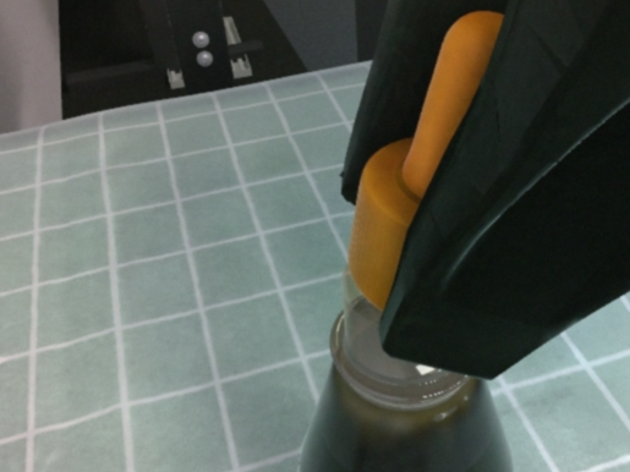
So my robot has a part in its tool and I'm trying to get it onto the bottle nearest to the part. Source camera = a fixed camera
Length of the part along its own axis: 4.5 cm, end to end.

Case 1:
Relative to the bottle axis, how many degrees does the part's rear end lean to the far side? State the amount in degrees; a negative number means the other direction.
2
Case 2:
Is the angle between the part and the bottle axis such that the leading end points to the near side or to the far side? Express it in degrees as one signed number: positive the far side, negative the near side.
-2
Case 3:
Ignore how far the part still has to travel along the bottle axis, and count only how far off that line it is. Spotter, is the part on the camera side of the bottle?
Yes
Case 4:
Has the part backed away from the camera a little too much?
No
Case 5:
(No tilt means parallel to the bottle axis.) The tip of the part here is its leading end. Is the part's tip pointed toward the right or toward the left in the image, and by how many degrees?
Toward the left, 7°
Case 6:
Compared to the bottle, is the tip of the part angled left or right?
Left.
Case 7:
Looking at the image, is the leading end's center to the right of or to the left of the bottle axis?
Right
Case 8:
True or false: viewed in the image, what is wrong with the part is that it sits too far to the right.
True
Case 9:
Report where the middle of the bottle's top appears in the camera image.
x=406, y=328
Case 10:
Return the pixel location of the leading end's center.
x=437, y=267
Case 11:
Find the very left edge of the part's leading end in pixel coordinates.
x=347, y=256
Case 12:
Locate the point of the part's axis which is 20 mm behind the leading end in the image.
x=458, y=172
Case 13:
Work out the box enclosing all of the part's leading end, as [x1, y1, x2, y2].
[347, 213, 526, 333]
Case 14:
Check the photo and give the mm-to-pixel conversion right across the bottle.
4.9
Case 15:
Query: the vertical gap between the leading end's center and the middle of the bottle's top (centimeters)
2.38
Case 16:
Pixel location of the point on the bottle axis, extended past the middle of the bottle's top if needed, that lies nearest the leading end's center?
x=406, y=240
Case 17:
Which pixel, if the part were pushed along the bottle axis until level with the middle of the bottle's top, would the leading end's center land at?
x=433, y=355
